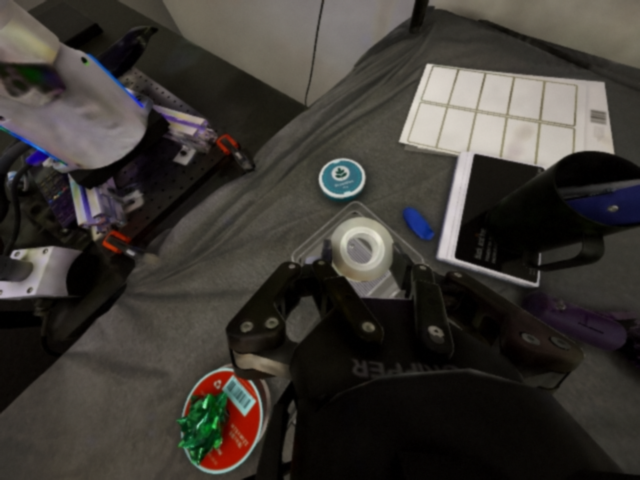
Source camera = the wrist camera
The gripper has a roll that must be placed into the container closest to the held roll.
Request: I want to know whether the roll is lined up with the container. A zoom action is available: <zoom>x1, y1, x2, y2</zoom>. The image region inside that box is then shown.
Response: <zoom>250, 150, 510, 410</zoom>
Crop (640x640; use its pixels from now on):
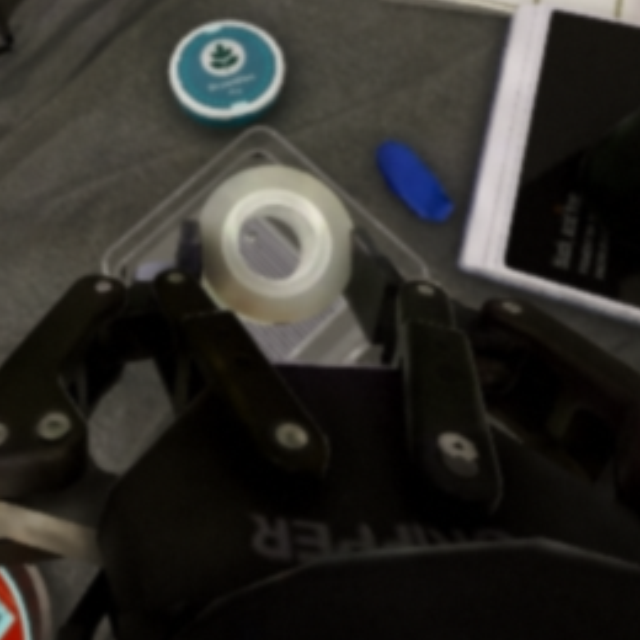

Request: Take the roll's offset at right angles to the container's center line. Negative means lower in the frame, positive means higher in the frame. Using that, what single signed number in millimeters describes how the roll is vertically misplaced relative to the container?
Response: +1.8 mm

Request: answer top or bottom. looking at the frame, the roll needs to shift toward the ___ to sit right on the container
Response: bottom

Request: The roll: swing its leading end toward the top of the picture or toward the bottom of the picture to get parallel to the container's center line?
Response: Down

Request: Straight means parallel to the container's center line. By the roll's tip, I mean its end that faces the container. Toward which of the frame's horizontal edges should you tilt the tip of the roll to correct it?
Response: Toward the bottom edge
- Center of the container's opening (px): [259, 268]
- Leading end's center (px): [265, 250]
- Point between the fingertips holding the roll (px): [268, 244]
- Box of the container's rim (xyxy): [98, 122, 433, 448]
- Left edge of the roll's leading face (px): [192, 251]
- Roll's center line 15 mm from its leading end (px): [273, 243]
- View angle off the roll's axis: 14°
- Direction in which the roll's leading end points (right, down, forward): [0.01, 0.22, 0.98]
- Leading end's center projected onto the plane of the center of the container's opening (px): [261, 264]
